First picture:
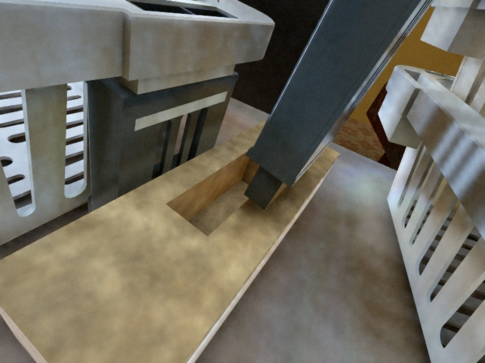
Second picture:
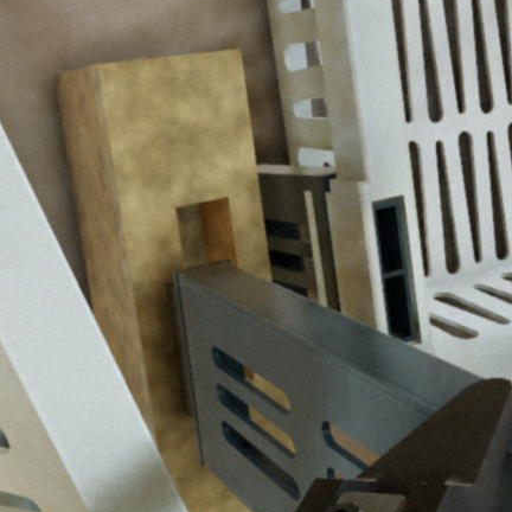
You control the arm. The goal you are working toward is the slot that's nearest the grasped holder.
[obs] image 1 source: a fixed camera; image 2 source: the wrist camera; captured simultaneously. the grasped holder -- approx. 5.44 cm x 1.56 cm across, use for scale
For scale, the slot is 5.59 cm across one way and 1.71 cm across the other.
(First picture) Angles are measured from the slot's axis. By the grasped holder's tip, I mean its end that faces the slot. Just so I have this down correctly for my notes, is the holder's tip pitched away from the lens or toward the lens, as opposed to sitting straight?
Toward
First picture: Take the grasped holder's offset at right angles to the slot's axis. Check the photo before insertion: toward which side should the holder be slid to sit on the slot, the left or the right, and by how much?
The left, 14.2 mm
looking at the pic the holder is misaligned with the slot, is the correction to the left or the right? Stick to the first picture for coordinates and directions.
to the left
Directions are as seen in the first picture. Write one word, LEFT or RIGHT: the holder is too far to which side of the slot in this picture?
RIGHT
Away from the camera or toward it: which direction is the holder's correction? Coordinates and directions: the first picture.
Toward the camera.
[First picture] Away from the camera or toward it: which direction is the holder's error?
Away from the camera.
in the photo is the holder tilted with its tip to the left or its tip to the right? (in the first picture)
left
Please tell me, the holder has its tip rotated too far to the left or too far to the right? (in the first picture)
Too far to the left.
